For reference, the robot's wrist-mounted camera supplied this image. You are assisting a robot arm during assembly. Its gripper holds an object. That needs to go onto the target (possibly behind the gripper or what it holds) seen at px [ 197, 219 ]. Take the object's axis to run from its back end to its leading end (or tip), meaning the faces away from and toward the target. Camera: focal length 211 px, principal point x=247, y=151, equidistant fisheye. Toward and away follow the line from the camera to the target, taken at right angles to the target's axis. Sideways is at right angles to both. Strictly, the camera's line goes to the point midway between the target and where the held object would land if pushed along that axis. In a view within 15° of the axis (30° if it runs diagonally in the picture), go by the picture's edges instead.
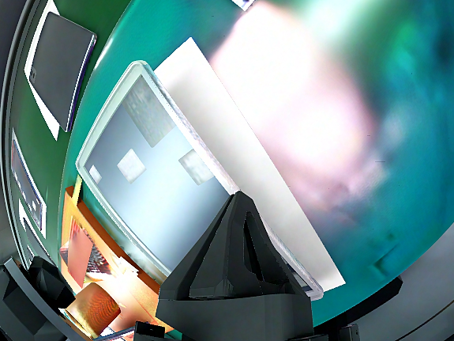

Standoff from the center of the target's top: 28.1 mm
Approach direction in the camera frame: [0.22, -0.20, 0.96]
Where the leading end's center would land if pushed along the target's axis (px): x=194, y=218
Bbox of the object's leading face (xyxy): [79, 55, 325, 305]
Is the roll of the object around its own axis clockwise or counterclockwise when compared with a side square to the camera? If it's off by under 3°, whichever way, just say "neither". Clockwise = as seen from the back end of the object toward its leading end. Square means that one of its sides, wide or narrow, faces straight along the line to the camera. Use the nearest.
Clockwise
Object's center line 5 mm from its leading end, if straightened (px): x=179, y=234
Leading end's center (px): x=181, y=231
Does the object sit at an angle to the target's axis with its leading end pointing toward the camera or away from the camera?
Toward
